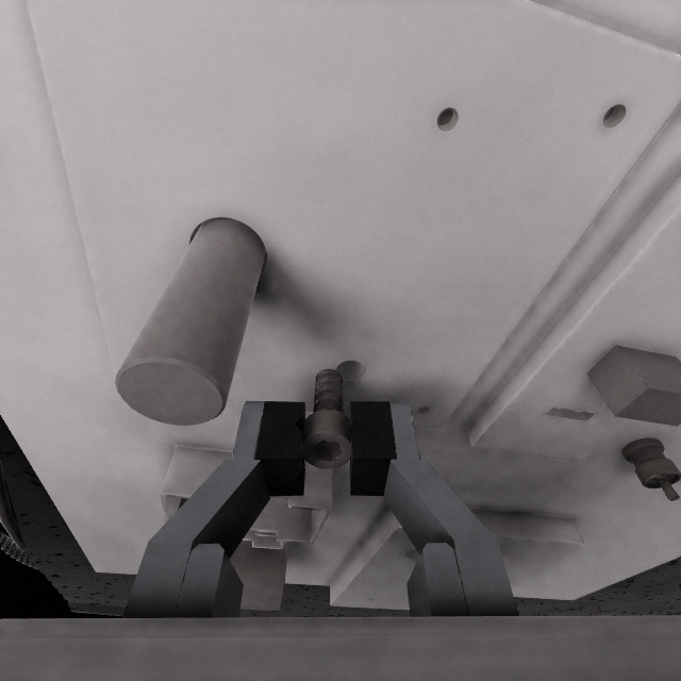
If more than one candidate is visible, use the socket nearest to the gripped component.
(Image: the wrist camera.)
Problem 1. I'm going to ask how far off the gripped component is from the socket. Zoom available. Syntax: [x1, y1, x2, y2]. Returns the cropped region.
[250, 340, 410, 500]
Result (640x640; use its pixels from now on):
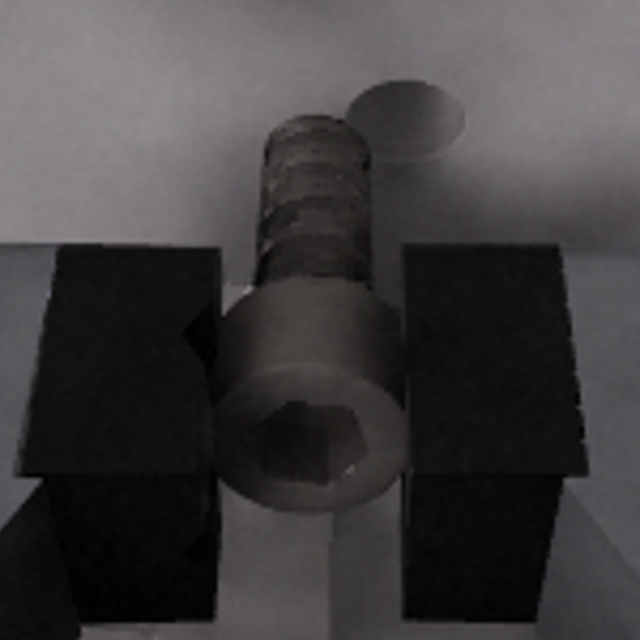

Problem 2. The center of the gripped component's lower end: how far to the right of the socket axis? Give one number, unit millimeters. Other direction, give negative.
-7

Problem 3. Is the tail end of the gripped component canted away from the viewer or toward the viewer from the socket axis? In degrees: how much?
12° toward

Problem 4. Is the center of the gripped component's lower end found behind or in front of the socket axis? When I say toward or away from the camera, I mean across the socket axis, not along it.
behind
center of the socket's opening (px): (405, 123)
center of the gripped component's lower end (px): (317, 155)
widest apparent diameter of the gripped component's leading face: 108 px
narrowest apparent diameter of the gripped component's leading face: 86 px
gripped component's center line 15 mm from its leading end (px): (313, 290)
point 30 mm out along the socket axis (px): (420, 486)
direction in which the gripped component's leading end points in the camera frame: [-0.01, -0.52, 0.86]
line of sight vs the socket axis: 48°
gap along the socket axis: 2 mm
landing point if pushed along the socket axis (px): (317, 139)
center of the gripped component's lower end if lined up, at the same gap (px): (406, 138)
